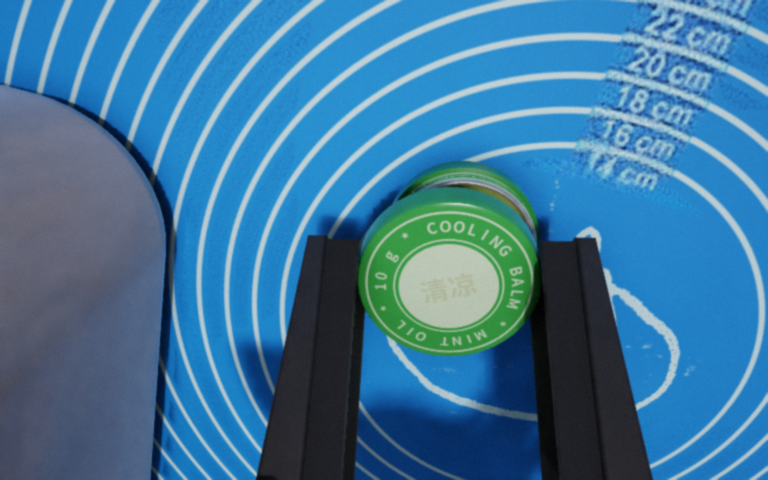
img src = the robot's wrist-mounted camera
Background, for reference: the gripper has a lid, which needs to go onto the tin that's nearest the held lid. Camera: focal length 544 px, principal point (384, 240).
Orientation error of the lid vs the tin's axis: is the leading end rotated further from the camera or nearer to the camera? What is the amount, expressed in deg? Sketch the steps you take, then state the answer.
If it were straight, the lid would be seen about 27° from end-on
It's seen about 31° from end-on
Its back end leans 31 - 27 = 4° further from the camera, so its leading end points nearer to the camera
So: Nearer, 4°
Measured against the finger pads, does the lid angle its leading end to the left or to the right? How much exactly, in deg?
0°
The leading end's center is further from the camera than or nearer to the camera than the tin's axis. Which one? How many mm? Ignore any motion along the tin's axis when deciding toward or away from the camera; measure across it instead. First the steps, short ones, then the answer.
Leading end at (447, 268), tin at (461, 250)
Gap along the axis ≈ 10.9 mm
Pushed straight on, it lands at (447, 251)
Its miss has a component of 0.3 px further from the camera
Scale that way ≈ 3.24 px/mm
Offset = 0.3 / 3.24 = 0.1 mm
So: Further, 0.1 mm
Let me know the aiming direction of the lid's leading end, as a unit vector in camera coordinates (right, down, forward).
[0.08, -0.47, 0.88]
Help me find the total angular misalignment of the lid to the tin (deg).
4°
